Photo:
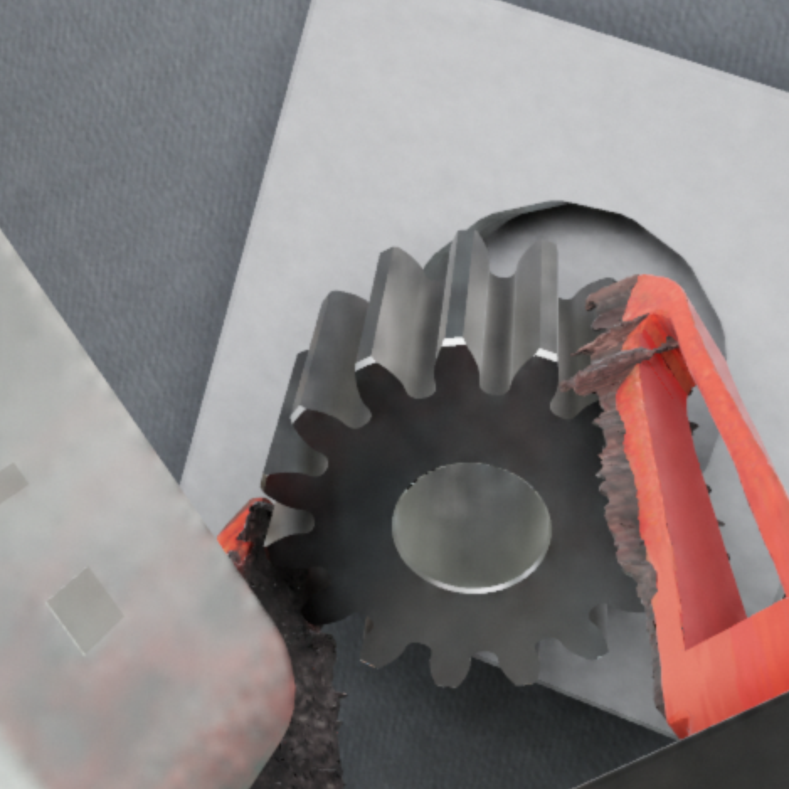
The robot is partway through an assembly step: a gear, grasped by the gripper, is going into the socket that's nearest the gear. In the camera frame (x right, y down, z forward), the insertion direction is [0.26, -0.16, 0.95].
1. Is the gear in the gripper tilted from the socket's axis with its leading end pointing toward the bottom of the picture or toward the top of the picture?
up
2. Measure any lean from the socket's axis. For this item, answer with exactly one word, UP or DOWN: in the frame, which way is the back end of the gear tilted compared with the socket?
DOWN
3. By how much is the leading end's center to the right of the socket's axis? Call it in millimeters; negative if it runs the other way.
0.0
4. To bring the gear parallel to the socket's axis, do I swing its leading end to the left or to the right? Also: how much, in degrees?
13° right
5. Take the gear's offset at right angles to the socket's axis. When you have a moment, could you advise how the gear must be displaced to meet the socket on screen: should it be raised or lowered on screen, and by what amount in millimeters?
Lowered, 0.8 mm
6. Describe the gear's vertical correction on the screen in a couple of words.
Move it down
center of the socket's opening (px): (554, 378)
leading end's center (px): (481, 401)
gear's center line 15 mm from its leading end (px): (476, 473)
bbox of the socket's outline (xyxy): [391, 203, 728, 549]
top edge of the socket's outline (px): (555, 200)
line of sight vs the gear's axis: 30°
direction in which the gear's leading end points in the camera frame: [0.02, -0.55, 0.84]
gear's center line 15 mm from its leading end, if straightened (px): (440, 417)
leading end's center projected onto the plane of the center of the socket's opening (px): (554, 372)
